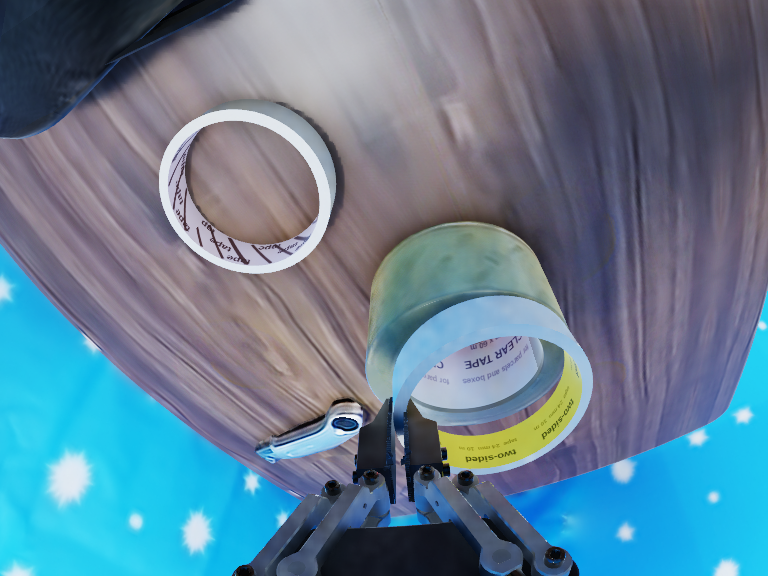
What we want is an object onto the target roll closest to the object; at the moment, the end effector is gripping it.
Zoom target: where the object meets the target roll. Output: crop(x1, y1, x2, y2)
crop(190, 50, 660, 520)
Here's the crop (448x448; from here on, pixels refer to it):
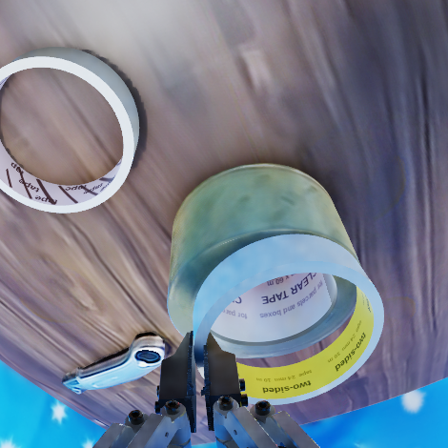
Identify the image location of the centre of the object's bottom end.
(282, 313)
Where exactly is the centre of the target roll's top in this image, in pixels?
(268, 307)
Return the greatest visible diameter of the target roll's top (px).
198 px
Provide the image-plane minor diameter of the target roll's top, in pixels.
124 px
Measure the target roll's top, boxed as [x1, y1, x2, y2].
[167, 231, 364, 359]
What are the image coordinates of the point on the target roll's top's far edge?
(277, 356)
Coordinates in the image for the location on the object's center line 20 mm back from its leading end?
(291, 339)
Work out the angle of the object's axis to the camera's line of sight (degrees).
42°
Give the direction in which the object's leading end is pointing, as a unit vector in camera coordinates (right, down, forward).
[0.00, -0.44, 0.90]
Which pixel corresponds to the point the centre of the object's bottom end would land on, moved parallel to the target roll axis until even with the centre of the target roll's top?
(279, 293)
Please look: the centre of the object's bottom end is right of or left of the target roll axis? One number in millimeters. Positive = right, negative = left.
7.5
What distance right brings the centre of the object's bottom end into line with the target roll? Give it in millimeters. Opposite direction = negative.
-7.5
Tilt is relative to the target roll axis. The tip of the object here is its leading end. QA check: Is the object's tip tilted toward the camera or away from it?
The tip is tilted 12° away from the camera.
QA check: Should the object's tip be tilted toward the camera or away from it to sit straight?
The tip should be tilted 12° toward the camera.
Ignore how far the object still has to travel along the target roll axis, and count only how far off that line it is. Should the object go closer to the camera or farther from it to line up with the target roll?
Farther
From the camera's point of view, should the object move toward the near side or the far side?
Toward the far side.
